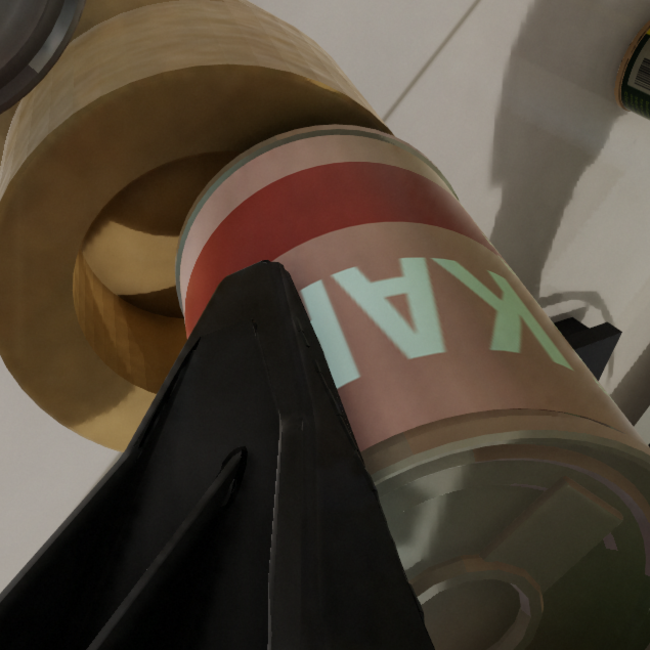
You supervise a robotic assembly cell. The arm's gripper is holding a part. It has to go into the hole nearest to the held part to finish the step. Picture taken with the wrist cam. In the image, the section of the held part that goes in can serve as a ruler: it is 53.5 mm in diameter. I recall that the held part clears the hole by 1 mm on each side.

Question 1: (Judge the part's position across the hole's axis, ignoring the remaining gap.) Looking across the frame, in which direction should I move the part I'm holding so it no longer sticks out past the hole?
To the left.
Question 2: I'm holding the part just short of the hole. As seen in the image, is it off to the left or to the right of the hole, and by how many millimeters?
To the right, 19.4 mm
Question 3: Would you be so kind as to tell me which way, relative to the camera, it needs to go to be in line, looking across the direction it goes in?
Away from the camera
